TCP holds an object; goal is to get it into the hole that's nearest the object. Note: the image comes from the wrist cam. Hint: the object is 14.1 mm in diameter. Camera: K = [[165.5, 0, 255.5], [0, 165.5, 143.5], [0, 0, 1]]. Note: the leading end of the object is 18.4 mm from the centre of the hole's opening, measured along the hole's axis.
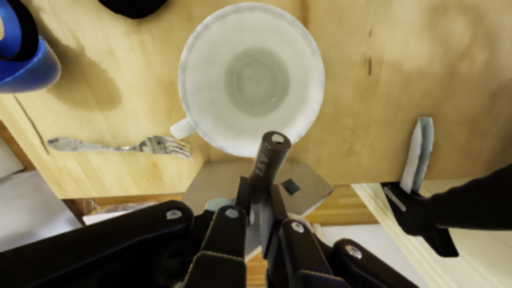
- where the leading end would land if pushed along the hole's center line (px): (249, 208)
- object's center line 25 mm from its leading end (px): (263, 172)
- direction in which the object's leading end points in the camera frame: [-0.22, 0.72, 0.65]
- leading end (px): (254, 195)
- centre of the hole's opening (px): (241, 215)

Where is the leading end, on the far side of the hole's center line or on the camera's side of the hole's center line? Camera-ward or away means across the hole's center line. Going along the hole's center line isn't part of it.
far side

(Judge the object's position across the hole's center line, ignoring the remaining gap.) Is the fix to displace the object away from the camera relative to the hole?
No
